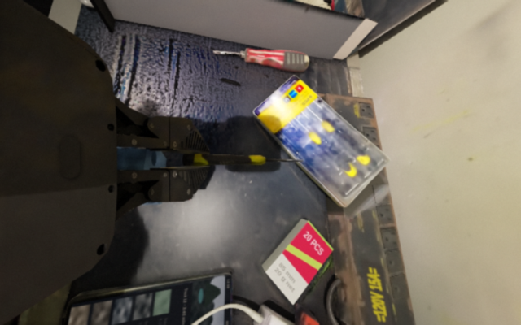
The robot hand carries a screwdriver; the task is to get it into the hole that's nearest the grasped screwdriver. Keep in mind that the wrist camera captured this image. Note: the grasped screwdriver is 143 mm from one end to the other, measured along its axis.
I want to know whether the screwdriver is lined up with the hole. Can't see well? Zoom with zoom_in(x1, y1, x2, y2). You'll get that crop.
zoom_in(100, 90, 220, 210)
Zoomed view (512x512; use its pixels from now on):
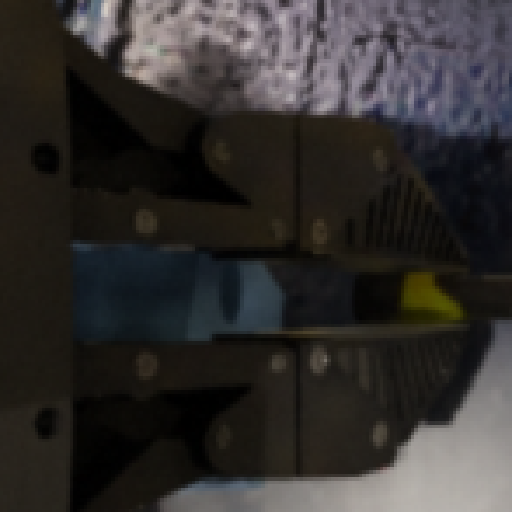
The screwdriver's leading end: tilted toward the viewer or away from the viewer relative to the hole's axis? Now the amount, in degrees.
away, 7°
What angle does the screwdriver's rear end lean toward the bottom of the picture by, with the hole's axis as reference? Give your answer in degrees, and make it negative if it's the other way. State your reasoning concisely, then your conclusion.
Leading end at [360, 298]
30 mm back along its center line: [474, 299]
If it were straight, that would be at [475, 299]
The difference has a component of 0.2 px toward the bottom of the picture
At about 3.6 px/mm, that's 0.2 / 3.6 = 0.1 mm
Its rear end leans asin(0.1 / 30) = 0° that way
=> 0
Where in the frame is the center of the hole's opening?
[231, 290]
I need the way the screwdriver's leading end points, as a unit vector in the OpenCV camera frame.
[-0.99, -0.01, -0.14]
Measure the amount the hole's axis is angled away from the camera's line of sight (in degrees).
73°
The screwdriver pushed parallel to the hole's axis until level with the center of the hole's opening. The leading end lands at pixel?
[226, 297]
